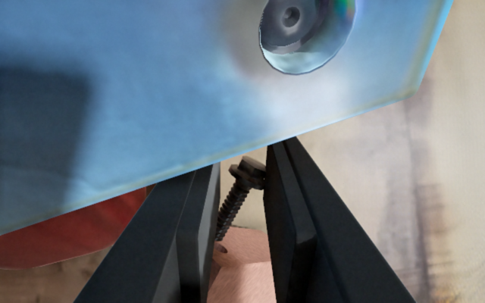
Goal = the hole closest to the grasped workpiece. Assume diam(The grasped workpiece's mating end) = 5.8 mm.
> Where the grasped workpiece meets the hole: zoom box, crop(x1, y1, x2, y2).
crop(150, 160, 280, 290)
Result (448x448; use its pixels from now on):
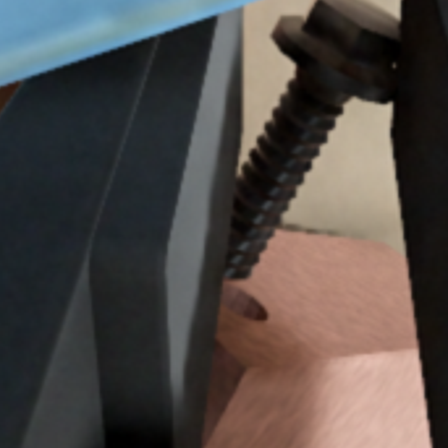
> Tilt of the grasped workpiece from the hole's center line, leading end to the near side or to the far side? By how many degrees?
13 degrees to the far side
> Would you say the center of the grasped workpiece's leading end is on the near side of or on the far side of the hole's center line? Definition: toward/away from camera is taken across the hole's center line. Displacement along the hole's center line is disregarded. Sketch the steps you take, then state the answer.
Leading end at (221, 265), hole at (238, 300)
Gap along the axis ≈ 2.7 mm
Pushed straight in, it lands at (207, 291)
Its miss has a component of 7.1 px to the near side
Scale that way ≈ 3.65 px/mm
Offset = 7.1 / 3.65 = 1.9 mm
Final answer: near side
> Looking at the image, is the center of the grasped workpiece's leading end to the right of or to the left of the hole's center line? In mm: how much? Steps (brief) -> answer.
Leading end at (221, 265), hole at (238, 300)
Gap along the axis ≈ 2.7 mm
Pushed straight in, it lands at (207, 291)
Its miss has a component of 31.7 px left
Scale that way ≈ 10.67 px/mm
Offset = 31.7 / 10.67 = 3.0 mm
Final answer: 3.0 mm left
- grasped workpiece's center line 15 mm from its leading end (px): (295, 132)
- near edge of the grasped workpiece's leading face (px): (212, 280)
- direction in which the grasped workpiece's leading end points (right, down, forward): [-0.46, 0.86, 0.19]
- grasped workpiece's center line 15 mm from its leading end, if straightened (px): (298, 123)
